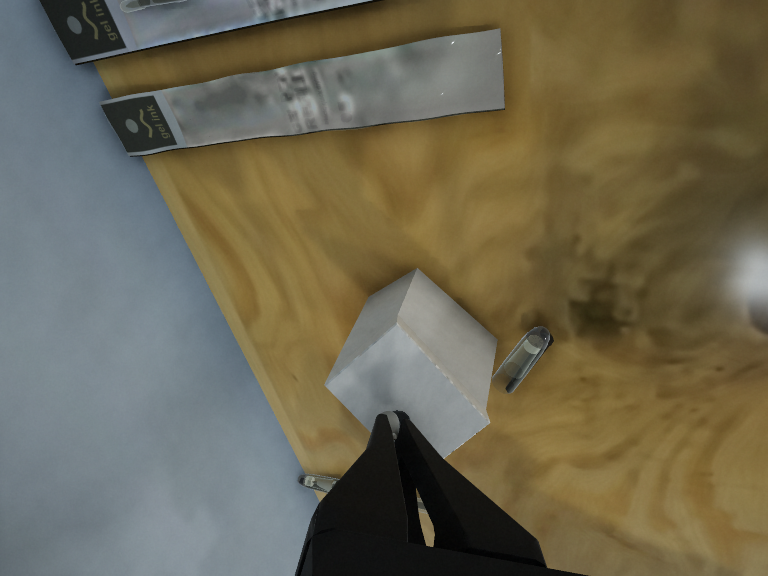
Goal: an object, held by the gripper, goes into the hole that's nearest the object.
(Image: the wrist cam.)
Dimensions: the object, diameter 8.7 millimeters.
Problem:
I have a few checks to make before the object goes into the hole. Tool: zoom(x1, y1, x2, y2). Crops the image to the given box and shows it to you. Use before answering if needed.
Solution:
zoom(330, 370, 430, 470)
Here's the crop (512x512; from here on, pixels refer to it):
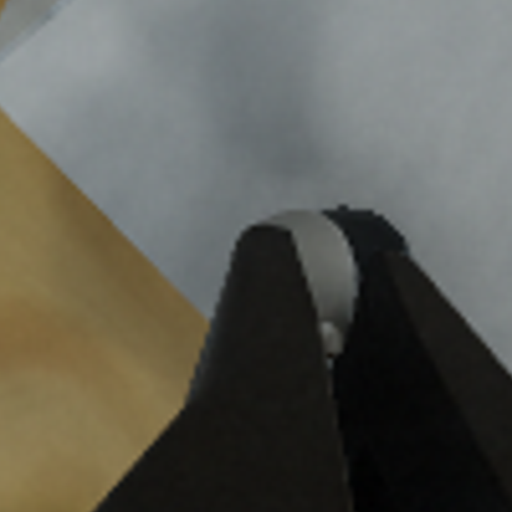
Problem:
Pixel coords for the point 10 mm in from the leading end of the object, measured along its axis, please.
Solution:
(314, 314)
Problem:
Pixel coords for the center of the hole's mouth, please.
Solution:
(347, 268)
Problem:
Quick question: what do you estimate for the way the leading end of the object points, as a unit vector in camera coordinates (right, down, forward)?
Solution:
[-0.14, -0.08, 0.99]
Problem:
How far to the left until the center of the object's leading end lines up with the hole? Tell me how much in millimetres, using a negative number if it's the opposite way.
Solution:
-4.1
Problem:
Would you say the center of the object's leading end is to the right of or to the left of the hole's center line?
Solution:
Left
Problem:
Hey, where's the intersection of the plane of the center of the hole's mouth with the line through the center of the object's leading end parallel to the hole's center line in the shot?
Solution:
(298, 231)
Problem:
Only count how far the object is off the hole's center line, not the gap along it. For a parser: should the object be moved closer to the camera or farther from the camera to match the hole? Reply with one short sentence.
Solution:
It should be moved farther from the camera.
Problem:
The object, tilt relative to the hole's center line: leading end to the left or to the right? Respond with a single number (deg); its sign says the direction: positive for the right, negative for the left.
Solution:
-10.9
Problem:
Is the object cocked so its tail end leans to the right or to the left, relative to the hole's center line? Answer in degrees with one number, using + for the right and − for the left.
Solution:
10.9
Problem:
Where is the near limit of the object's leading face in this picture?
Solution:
(298, 209)
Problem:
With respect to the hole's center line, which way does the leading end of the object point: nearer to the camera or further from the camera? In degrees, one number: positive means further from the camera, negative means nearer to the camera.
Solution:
8.0
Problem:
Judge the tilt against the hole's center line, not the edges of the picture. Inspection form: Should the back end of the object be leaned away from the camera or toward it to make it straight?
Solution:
The back end should be leaned 8.0° away from the camera.
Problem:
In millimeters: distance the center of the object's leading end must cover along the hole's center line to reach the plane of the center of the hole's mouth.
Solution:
5.4 mm
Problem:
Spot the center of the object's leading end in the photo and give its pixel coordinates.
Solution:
(295, 264)
